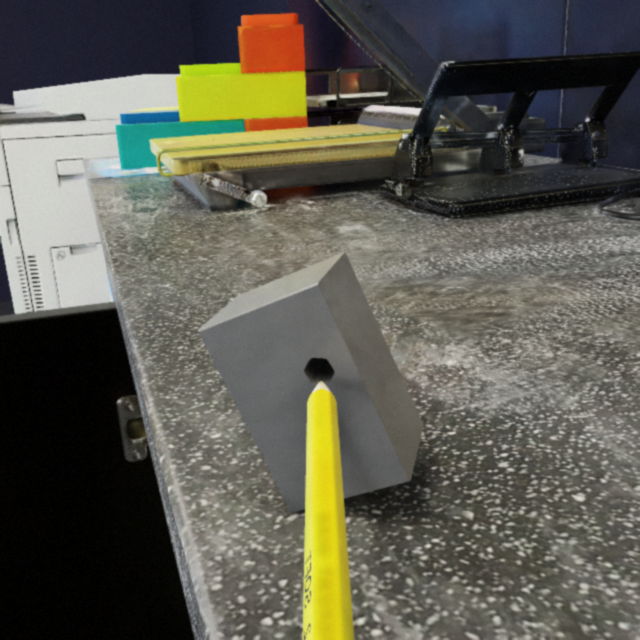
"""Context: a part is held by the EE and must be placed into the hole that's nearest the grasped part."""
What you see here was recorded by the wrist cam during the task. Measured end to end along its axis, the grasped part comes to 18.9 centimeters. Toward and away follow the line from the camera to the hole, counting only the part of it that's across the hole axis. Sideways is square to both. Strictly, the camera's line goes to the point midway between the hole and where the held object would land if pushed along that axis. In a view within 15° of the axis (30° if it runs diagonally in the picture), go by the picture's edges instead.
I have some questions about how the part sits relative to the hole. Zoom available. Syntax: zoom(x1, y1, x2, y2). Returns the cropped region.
zoom(250, 310, 370, 430)
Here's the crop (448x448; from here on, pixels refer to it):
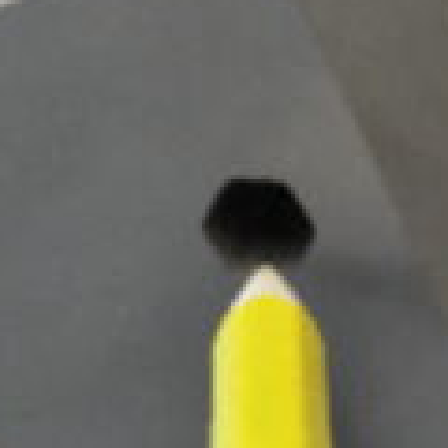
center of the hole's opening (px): (258, 229)
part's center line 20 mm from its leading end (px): (269, 381)
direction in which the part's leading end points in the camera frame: [-0.01, -0.31, 0.95]
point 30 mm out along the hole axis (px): (141, 419)
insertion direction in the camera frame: [0.24, -0.33, 0.91]

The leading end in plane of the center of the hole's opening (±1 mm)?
yes
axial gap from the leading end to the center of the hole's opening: 0.5 mm
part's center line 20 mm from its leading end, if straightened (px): (193, 386)
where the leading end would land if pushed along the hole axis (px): (267, 259)

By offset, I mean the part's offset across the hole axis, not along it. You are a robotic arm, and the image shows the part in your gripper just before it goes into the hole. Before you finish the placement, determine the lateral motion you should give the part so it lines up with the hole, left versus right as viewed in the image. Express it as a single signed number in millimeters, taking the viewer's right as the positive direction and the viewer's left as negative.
-1.8 mm

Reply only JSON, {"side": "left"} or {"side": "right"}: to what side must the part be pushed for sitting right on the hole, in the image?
{"side": "left"}

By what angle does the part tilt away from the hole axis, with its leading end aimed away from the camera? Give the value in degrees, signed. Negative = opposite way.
9

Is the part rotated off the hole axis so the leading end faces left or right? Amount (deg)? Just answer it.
left, 12°

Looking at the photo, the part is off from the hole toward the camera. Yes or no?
No

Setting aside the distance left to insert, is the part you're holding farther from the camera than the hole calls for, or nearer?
Farther
